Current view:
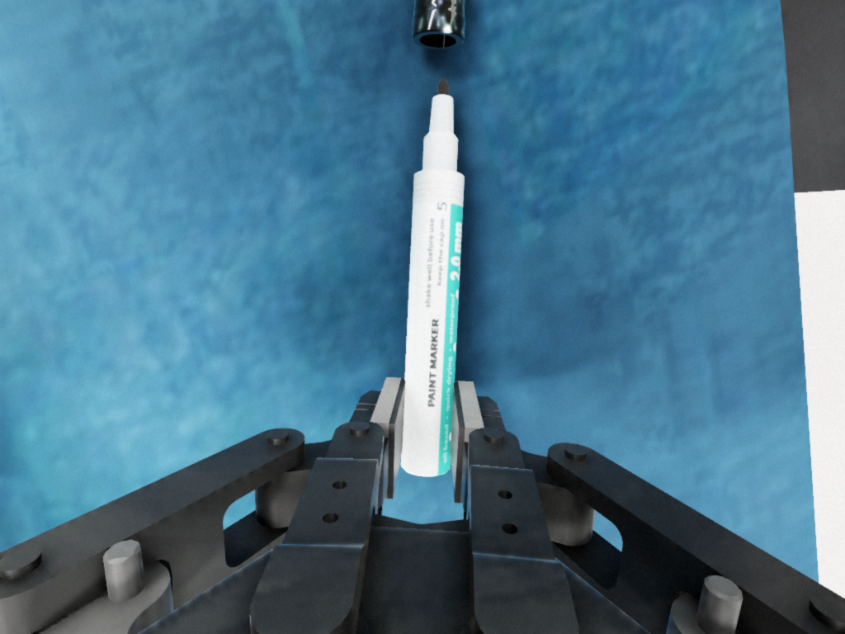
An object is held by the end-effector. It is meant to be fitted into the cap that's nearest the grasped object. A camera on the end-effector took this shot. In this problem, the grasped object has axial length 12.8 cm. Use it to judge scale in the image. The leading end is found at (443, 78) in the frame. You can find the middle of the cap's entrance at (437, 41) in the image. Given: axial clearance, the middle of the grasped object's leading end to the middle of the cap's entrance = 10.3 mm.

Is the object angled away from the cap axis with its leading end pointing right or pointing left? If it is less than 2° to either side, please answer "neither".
neither
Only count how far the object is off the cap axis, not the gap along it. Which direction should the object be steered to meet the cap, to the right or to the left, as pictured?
It should be steered to the left.
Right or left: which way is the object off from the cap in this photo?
It's off to the right.
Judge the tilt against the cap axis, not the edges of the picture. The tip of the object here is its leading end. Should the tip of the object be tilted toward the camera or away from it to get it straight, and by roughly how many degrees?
Toward the camera, 11.4°
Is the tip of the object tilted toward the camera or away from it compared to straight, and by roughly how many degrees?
Away from the camera, 11.4°
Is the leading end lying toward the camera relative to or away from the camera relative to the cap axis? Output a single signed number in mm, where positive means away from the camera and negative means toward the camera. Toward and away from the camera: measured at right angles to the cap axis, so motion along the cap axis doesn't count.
2
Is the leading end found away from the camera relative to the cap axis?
Yes
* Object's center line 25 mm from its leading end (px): (440, 156)
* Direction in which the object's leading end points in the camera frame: [0.05, -1.00, -0.02]
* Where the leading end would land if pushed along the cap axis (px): (445, 43)
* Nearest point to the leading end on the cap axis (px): (436, 76)
